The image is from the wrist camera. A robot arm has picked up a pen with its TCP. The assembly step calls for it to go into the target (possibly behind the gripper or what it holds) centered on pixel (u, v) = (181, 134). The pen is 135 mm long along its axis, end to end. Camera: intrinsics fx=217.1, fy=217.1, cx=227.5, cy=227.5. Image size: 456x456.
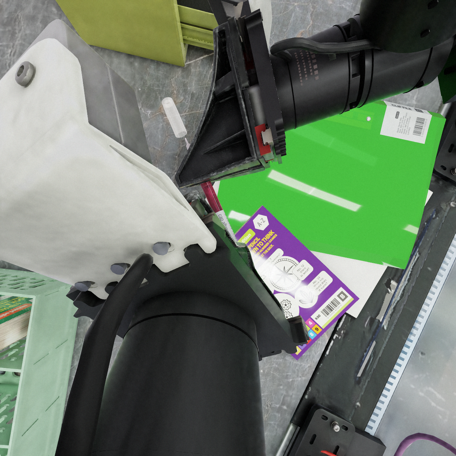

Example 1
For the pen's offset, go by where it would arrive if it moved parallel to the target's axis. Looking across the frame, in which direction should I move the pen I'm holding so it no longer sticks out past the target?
To the left.
